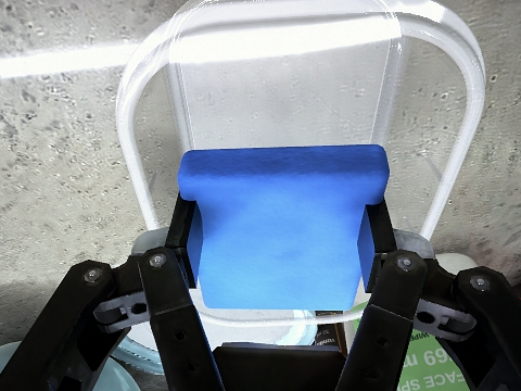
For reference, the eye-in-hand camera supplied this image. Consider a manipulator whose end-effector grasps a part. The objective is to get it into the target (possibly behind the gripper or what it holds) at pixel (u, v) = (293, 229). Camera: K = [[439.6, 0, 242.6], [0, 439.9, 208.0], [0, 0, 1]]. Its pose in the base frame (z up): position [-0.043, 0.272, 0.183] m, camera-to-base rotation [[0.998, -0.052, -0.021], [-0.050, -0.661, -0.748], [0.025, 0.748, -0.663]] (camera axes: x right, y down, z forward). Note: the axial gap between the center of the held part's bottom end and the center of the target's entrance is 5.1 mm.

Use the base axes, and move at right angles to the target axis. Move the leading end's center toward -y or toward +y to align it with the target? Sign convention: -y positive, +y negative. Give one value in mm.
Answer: 10
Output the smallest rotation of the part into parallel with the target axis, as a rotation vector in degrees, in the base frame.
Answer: [1, 6, 0]
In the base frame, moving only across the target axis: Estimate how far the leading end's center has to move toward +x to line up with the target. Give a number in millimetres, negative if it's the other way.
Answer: 7
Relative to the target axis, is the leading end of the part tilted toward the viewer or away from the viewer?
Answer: Away
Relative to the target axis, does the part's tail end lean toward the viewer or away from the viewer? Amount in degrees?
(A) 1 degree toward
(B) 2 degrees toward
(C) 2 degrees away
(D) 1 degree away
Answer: B
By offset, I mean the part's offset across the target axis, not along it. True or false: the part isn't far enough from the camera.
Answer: True
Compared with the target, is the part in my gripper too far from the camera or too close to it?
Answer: It's too close to the camera.
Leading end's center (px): (278, 224)
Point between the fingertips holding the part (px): (277, 187)
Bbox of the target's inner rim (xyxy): [129, 35, 471, 324]
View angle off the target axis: 52 degrees
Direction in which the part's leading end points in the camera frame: [0.08, -0.74, 0.67]
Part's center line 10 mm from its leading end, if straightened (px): (280, 243)
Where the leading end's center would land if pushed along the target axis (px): (277, 215)
